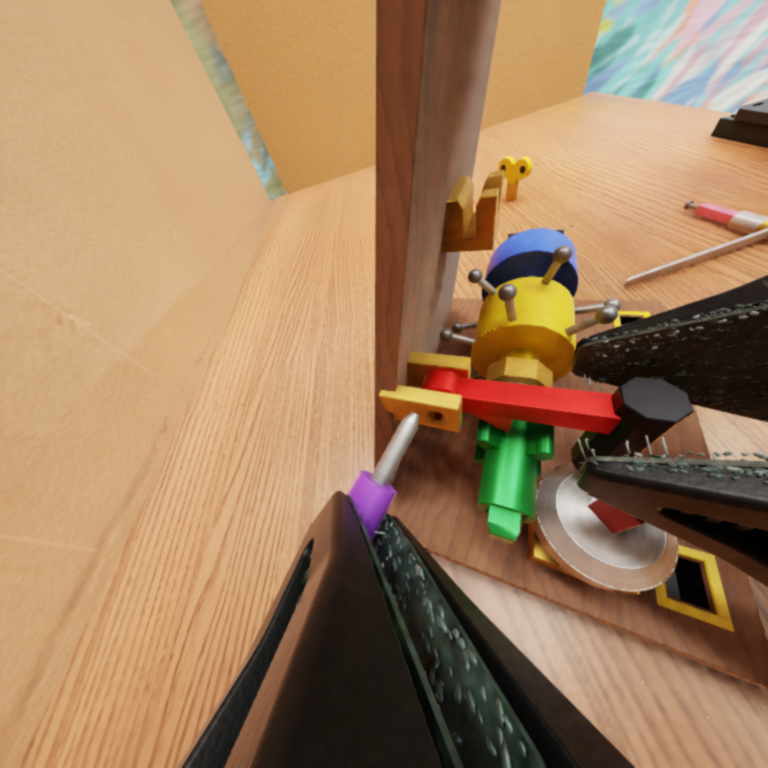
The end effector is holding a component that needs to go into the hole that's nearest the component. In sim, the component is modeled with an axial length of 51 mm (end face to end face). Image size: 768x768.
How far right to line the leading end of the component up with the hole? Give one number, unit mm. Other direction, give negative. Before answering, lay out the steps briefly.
Leading end at (415, 413), hole at (435, 417)
Gap along the axis ≈ 2.7 mm
Pushed straight in, it lands at (418, 406)
Its miss has a component of 20.0 px left
Scale that way ≈ 2.95 px/mm
Offset = 20.0 / 2.95 = 6.8 mm
Answer: 6.8
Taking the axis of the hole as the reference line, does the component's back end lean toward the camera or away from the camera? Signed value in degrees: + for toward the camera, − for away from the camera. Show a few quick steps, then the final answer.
If it were straight, the component would be seen about 63° from end-on
It's seen about 85° from end-on
Its back end leans 85 - 63 = 22° away from the camera, so its leading end points toward the camera
Answer: -22
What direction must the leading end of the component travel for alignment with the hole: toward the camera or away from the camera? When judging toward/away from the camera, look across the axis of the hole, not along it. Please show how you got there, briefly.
Leading end at (415, 413), hole at (435, 417)
Gap along the axis ≈ 2.7 mm
Pushed straight in, it lands at (418, 406)
Its miss has a component of 5.2 px toward the camera
Scale that way ≈ 1.36 px/mm
Offset = 5.2 / 1.36 = 3.8 mm
Answer: Away
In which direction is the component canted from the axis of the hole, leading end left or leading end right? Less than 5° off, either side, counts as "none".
Right
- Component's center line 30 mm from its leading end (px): (371, 495)
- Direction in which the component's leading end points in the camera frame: [0.49, -0.86, 0.13]
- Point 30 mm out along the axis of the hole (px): (411, 506)
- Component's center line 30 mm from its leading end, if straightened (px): (386, 505)
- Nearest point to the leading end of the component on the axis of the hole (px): (433, 424)
